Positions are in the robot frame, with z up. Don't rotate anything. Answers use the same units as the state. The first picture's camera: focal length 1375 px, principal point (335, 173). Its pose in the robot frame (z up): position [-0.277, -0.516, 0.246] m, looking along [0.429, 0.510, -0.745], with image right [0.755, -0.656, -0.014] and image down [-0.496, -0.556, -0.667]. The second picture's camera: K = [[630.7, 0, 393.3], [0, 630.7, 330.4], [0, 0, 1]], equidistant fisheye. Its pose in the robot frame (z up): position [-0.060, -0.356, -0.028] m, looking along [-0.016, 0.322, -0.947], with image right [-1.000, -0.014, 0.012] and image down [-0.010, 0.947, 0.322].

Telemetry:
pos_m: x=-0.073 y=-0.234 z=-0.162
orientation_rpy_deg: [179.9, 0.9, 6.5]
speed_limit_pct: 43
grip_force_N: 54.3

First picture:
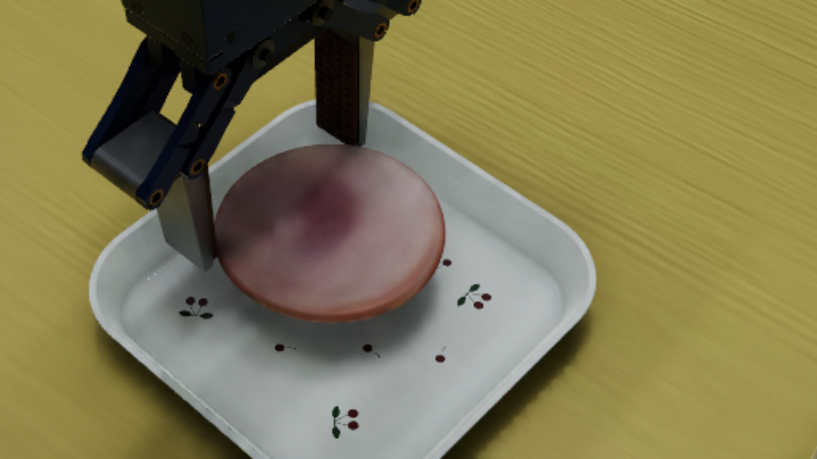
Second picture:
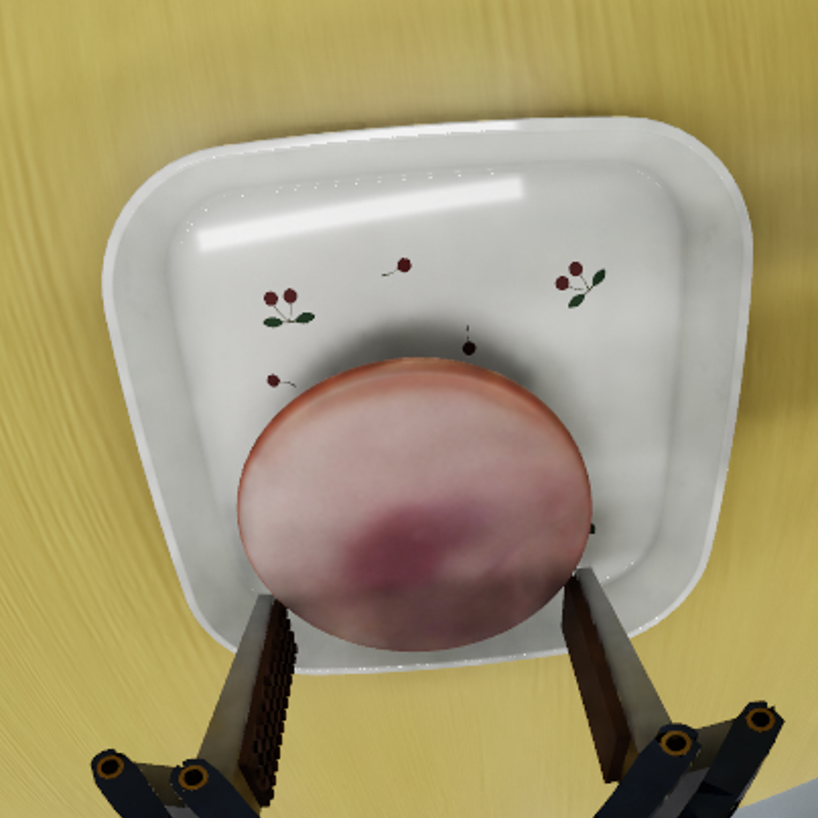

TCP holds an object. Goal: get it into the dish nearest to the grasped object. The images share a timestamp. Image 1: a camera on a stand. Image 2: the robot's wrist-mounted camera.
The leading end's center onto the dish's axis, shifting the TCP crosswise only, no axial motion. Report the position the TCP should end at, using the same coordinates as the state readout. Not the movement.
x=-0.080 y=-0.249 z=-0.162
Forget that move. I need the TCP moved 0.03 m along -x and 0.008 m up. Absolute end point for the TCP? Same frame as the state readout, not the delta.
x=-0.103 y=-0.234 z=-0.154
